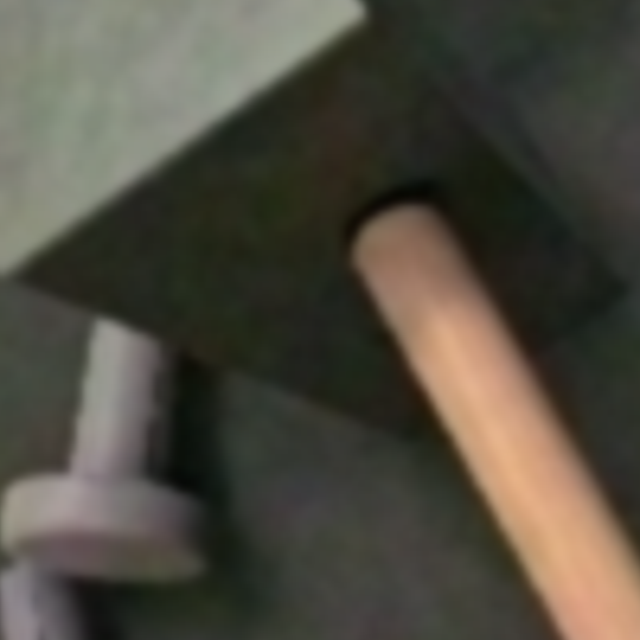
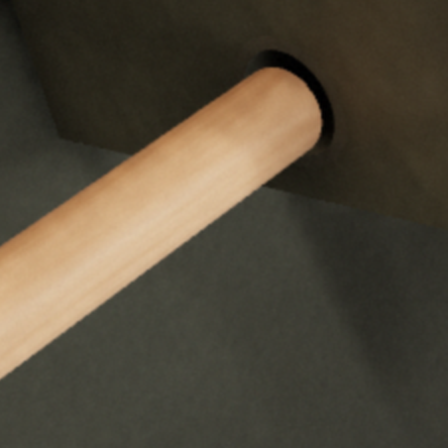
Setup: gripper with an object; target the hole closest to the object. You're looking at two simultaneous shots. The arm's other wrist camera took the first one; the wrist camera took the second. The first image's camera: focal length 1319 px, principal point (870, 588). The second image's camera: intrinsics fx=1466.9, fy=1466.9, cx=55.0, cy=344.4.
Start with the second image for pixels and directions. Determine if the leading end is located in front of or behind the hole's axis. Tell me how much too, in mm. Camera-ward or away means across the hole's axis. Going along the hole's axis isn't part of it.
In front, 2.6 mm
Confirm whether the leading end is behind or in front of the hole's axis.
In front
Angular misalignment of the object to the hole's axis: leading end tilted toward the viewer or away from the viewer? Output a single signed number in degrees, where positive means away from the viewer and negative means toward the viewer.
3
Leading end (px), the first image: (396, 232)
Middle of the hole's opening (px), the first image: (403, 222)
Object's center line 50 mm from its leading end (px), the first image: (568, 534)
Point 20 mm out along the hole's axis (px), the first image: (476, 337)
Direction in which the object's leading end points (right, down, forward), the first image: [-0.51, -0.84, 0.18]
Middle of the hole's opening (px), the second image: (288, 103)
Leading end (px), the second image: (289, 105)
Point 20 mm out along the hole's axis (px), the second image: (194, 170)
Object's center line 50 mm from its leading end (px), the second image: (44, 280)
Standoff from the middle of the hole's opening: 2.0 mm
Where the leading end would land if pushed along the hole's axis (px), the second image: (298, 99)
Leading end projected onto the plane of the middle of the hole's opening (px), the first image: (389, 220)
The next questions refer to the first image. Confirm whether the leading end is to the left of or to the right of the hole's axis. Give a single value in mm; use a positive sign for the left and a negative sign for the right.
1.5
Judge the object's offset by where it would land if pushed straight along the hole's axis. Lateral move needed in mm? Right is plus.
1.5 mm
